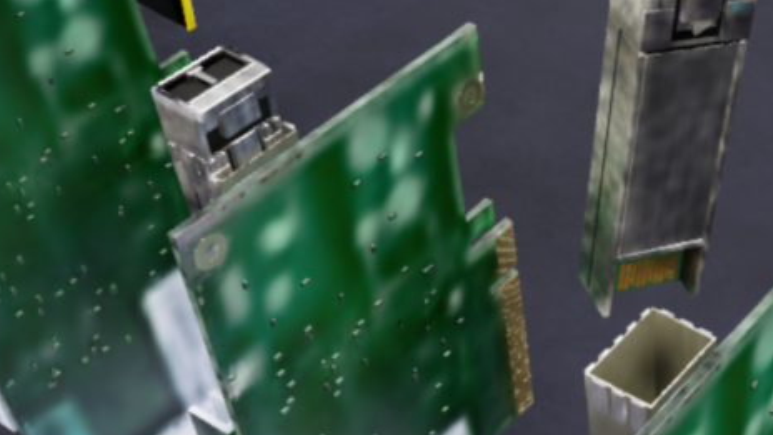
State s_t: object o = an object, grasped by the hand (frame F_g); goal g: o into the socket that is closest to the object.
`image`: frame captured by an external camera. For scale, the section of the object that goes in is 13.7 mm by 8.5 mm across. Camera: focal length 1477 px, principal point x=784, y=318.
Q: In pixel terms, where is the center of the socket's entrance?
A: x=651, y=356

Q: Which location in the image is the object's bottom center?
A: x=638, y=291

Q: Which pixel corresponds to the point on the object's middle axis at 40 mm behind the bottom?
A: x=679, y=24

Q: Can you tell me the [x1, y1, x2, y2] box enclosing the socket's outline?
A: [587, 308, 713, 406]

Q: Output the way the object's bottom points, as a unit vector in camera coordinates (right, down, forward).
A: [-0.18, 0.73, 0.66]

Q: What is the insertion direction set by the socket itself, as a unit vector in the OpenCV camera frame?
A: [-0.04, 0.70, 0.71]

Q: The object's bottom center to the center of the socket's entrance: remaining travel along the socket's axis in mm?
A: 5 mm

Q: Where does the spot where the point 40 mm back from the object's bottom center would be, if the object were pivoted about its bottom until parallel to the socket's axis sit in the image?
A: x=627, y=30

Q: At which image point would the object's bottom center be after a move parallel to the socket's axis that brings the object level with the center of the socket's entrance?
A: x=639, y=316

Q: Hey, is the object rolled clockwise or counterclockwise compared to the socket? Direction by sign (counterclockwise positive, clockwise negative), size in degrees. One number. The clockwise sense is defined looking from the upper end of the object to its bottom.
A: -30

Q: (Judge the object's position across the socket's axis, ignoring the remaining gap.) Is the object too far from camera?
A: Yes

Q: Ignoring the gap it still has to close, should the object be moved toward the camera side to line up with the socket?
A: Yes

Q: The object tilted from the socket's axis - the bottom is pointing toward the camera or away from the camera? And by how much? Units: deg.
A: Toward, 2 degrees

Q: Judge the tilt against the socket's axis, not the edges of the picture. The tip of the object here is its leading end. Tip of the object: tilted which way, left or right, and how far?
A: 8° to the left
